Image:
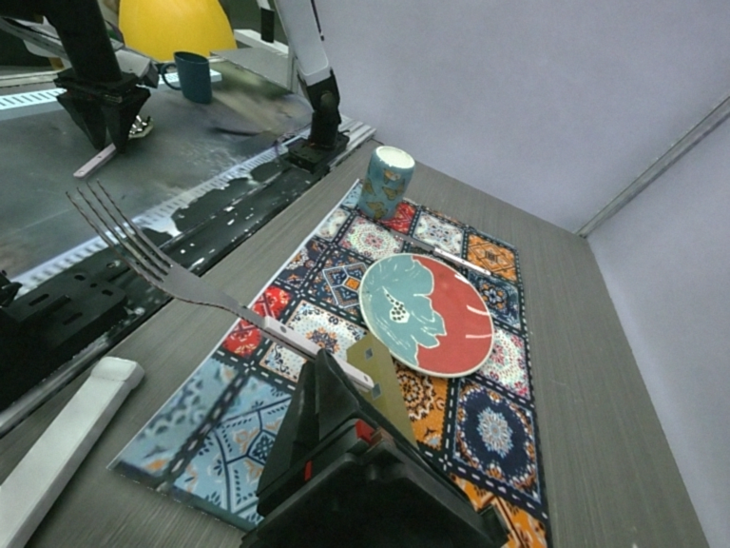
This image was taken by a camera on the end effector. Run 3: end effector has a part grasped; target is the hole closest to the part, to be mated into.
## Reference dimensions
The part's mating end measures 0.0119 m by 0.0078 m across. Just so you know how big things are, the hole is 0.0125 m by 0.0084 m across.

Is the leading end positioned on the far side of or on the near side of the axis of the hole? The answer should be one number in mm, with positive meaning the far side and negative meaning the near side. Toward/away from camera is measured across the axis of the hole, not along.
-5.7
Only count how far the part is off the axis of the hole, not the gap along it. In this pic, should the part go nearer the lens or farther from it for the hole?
Farther
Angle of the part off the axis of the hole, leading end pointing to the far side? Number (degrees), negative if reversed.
8
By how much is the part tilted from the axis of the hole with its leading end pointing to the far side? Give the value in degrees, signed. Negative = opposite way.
8
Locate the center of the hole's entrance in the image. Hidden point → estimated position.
x=376, y=390
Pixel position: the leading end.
x=370, y=385
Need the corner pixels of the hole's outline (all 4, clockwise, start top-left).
x=371, y=387, x=378, y=382, x=381, y=394, x=373, y=398
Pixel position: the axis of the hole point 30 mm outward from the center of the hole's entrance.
x=355, y=374
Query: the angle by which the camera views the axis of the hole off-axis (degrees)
47 degrees
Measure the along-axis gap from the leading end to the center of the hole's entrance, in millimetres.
14.1 mm
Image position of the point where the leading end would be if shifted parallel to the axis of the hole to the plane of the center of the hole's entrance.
x=379, y=393
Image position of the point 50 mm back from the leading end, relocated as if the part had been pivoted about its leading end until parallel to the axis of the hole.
x=330, y=355
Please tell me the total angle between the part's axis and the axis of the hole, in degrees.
9 degrees
